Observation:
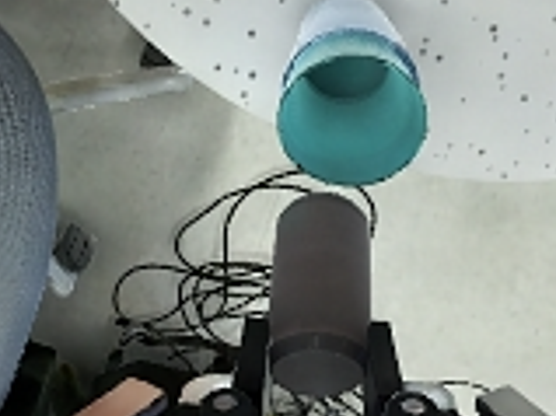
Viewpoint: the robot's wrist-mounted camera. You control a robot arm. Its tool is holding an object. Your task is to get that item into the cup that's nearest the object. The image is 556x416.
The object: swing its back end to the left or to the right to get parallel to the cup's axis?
right
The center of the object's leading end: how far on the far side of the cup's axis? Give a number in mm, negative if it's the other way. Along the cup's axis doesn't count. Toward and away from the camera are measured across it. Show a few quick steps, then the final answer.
Leading end at (323, 220), cup at (352, 124)
Gap along the axis ≈ 27.1 mm
Pushed straight in, it lands at (322, 175)
Its miss has a component of 49.6 px further from the camera
Scale that way ≈ 2.73 px/mm
Offset = 49.6 / 2.73 = 18.2 mm
=> +18.2
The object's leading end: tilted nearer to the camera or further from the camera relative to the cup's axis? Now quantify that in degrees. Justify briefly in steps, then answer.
If it were straight, the object would be seen about 33° from end-on
It's seen about 46° from end-on
Its back end leans 46 - 33 = 13° further from the camera, so its leading end points nearer to the camera
=> nearer, 13°
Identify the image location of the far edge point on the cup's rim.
(354, 185)
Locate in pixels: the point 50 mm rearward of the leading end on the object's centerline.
(317, 362)
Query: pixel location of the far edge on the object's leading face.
(325, 247)
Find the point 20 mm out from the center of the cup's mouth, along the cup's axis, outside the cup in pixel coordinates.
(355, 153)
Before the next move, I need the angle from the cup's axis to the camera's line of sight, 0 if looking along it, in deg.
26°
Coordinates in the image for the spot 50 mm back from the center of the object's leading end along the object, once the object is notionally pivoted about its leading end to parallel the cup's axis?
(324, 333)
